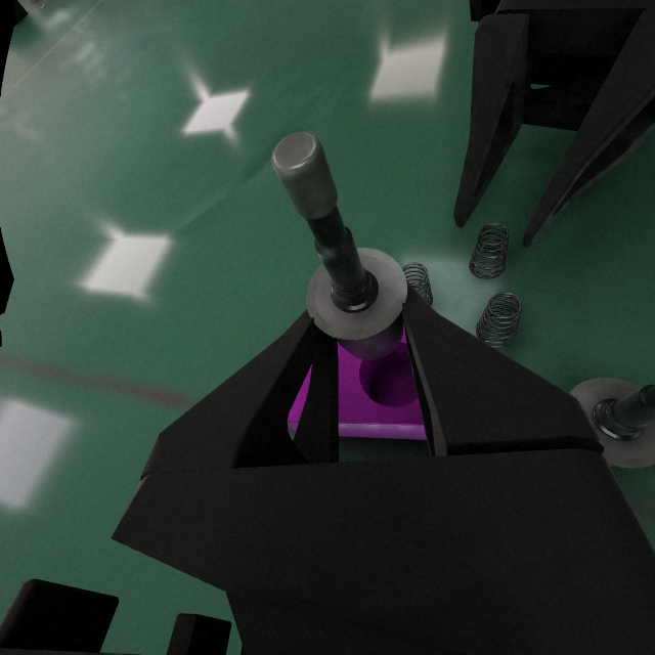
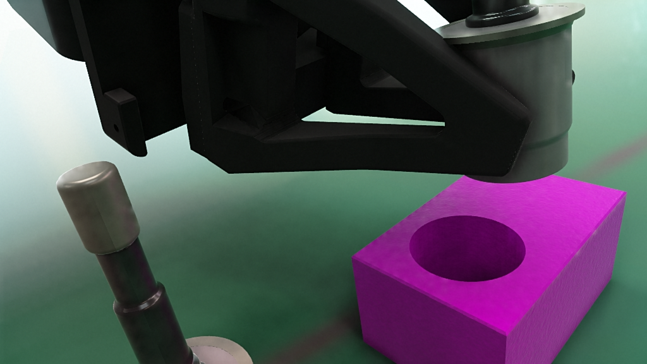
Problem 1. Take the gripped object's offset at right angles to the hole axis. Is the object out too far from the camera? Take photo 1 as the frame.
Yes
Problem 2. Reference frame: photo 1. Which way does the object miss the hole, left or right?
left
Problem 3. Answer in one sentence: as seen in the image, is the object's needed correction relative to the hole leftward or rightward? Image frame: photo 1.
Its needed correction is rightward.
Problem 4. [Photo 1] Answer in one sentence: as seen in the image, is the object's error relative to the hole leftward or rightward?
Its error is leftward.
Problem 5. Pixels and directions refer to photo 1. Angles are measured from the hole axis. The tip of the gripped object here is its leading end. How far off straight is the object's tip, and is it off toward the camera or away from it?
6°, away from the camera
